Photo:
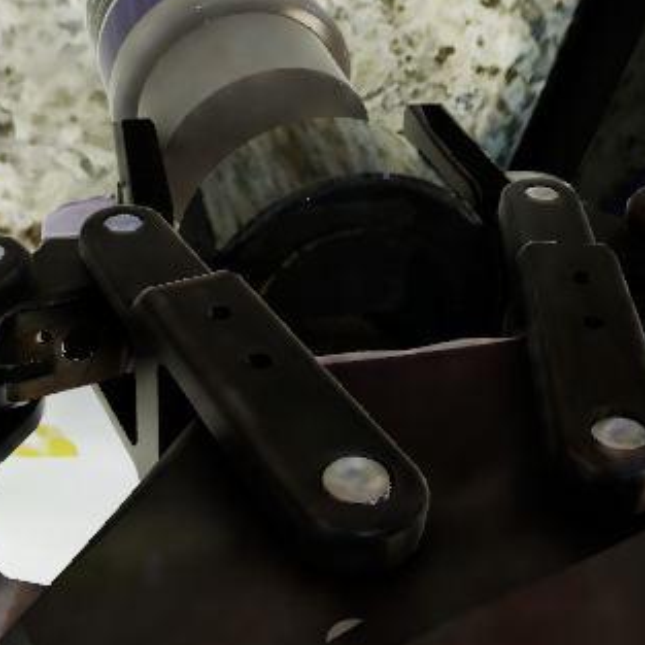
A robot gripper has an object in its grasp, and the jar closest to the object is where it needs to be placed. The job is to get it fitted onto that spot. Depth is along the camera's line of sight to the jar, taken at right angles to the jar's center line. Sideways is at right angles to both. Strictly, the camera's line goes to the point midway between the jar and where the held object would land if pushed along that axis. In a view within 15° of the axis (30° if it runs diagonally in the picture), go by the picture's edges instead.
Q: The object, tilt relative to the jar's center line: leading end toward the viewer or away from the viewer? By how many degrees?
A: Away, 17°
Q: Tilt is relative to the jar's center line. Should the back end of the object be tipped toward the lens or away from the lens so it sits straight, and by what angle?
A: Away from the lens, 17°
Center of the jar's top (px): (268, 163)
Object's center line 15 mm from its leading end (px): (341, 302)
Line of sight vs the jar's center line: 43°
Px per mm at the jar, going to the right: 5.8
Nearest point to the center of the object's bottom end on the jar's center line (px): (313, 253)
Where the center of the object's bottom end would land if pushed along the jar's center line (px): (271, 161)
